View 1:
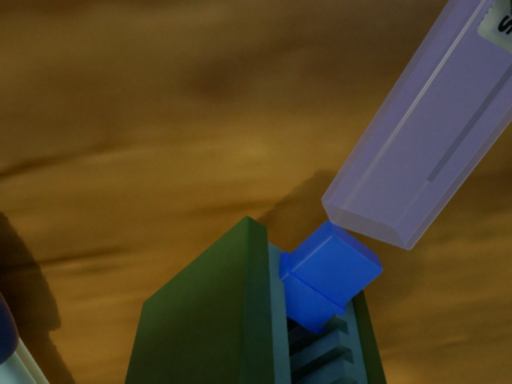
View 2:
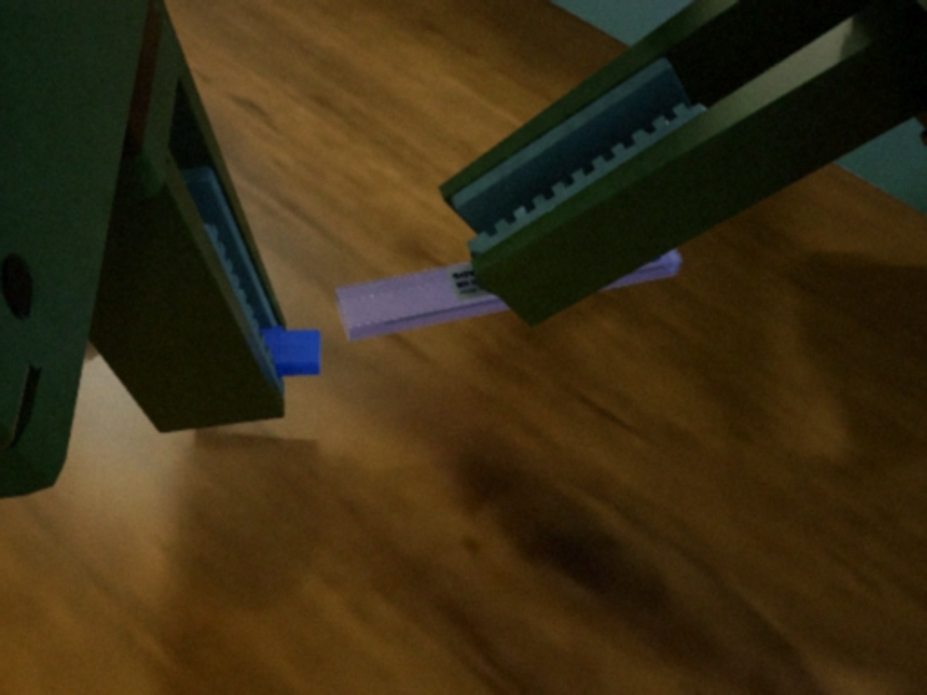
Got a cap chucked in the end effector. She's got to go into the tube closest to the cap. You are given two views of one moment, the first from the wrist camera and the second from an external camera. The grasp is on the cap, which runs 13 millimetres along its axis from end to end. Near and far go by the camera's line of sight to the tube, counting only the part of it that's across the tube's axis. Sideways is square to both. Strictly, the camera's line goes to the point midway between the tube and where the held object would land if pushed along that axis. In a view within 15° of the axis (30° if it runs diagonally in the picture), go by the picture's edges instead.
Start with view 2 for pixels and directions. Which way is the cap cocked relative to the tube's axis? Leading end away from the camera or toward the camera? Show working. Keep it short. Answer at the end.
If it were straight, the cap would be seen about 83° from end-on
It's seen about 93° from end-on
Its rear end leans 93 - 83 = 10° away from the camera, so its leading end points toward the camera
=> Toward
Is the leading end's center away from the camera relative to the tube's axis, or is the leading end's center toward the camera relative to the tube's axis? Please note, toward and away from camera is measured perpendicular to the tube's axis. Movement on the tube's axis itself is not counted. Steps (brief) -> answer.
View 2: leading end at [320, 352], tube at [342, 314]
View 1: leading end at [356, 244], tube at [365, 225]
Let g be the gap along the axis, d the offset away from view 2's camera, and s the offset downward in view 2
s ≈ 6.2 mm
In view 2 it looks 5.5 mm out along the axis: 0.99 g + 0.15 d = 5.5
In view 1 it looks 0.5 mm across the axis (right is positive): -0.96 d + 0.29 s = 0.5
Solving: g = 5.4 mm, d = 1.4 mm
=> Away
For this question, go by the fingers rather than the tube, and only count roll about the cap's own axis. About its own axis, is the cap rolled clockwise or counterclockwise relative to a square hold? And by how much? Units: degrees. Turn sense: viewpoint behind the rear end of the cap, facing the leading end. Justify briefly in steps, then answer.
Across its leading end, its midline runs from [319, 370] to [320, 334]
Square in the fingers, that would run from [319, 372] to [320, 332]
So it's rolled about 7° counterclockwise
=> Counterclockwise, 7°
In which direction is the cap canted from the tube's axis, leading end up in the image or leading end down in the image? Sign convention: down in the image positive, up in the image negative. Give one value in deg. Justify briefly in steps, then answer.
Leading end at [320, 352]
10 mm back along its center line: [266, 353]
If it were straight, that would be at [267, 362]
The difference has a component of 9.5 px up in the image
At about 5.3 px/mm, that's 9.5 / 5.3 = 1.8 mm
Its rear end leans asin(1.8 / 10) = 10° that way, so its leading end points down in the image
=> 10
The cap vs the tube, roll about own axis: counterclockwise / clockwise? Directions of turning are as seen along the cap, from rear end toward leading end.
Counterclockwise
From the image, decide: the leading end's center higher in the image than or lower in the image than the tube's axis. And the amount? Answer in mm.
Lower, 6.2 mm
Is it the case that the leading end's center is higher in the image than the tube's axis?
No
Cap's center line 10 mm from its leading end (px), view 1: [301, 293]
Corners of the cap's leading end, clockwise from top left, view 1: [327, 216], [378, 255], [385, 272], [332, 232]
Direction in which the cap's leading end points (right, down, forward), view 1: [0.65, -0.67, -0.35]
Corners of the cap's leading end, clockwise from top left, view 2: [320, 328], [320, 340], [320, 376], [319, 363]
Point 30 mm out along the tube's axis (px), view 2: [181, 346]
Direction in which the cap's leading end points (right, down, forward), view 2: [0.99, -0.02, 0.10]
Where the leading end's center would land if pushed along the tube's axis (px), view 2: [347, 346]
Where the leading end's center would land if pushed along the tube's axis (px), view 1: [380, 211]
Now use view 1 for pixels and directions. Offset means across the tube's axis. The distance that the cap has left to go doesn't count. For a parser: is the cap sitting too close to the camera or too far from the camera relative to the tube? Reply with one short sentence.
It is too far from the camera.
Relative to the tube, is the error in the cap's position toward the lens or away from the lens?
Away from the lens
